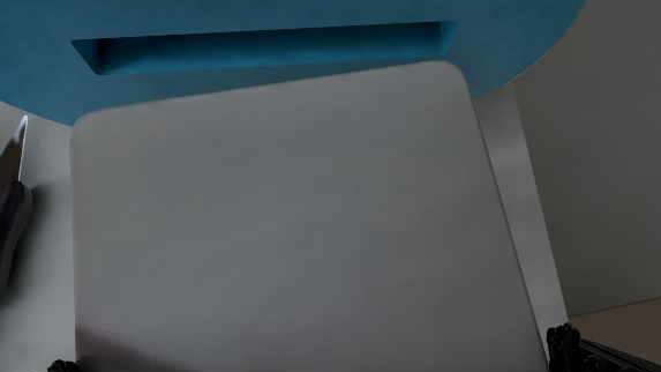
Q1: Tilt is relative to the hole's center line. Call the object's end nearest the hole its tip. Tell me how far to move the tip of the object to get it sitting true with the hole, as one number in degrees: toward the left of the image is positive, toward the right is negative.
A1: -5°

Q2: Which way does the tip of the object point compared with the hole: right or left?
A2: Left
